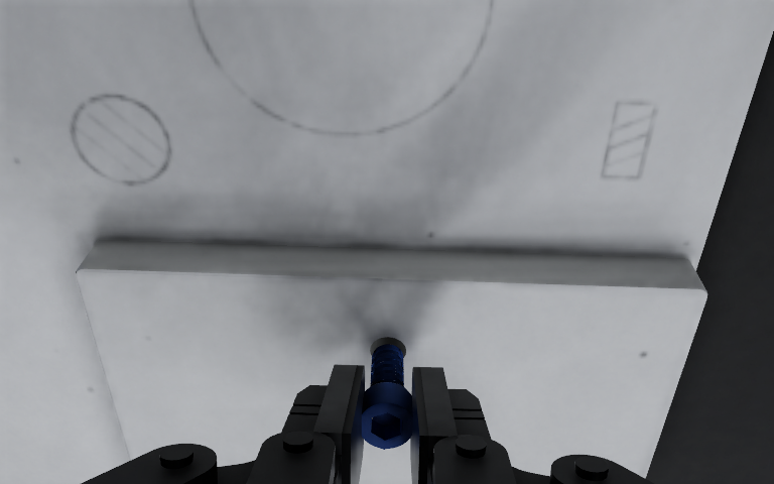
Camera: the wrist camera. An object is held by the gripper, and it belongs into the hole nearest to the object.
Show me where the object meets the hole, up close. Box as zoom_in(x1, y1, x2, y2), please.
zoom_in(320, 314, 490, 484)
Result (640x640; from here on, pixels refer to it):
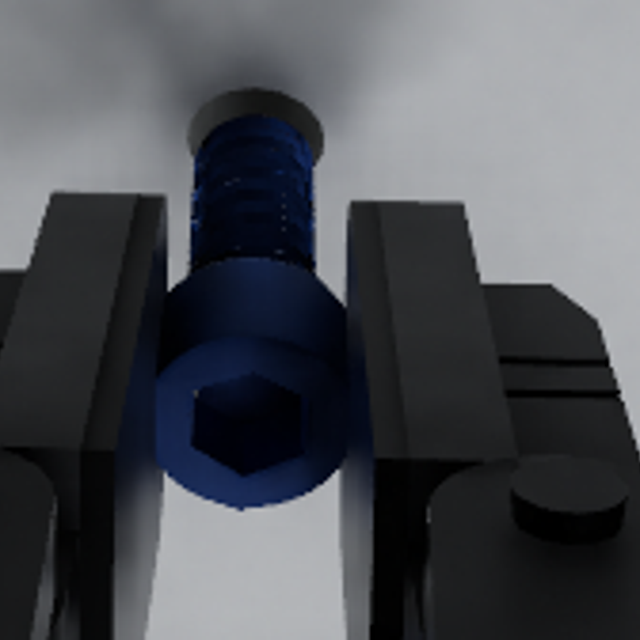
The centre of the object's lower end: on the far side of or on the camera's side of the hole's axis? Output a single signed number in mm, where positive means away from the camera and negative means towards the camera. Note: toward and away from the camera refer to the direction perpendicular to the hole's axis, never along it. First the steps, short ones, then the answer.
Leading end at [254, 160], hole at [255, 140]
Gap along the axis ≈ 1.9 mm
Pushed straight in, it lands at [255, 141]
Its miss has a component of 0.6 px away from the camera
Scale that way ≈ 10.99 px/mm
Offset = 0.6 / 10.99 = 0.1 mm
Final answer: 0.1
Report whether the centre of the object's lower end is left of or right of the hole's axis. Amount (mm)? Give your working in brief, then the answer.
Leading end at [254, 160], hole at [255, 140]
Gap along the axis ≈ 1.9 mm
Pushed straight in, it lands at [255, 141]
Its miss has a component of 0.5 px left
Scale that way ≈ 14.89 px/mm
Offset = 0.5 / 14.89 = 0.0 mm
Final answer: 0.0 mm
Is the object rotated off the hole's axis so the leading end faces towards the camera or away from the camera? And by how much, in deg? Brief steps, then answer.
Leading end at [254, 160]
20 mm back along its center line: [250, 341]
If it were straight, that would be at [241, 389]
The difference has a component of 43.6 px towards the camera
At about 11.52 px/mm, that's 43.6 / 11.52 = 3.8 mm
Its rear end leans asin(3.8 / 20) = 11° that way, so its leading end points away from the camera
Final answer: away, 11 deg
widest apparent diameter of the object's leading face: 121 px
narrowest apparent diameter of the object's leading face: 101 px
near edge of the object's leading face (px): [256, 109]
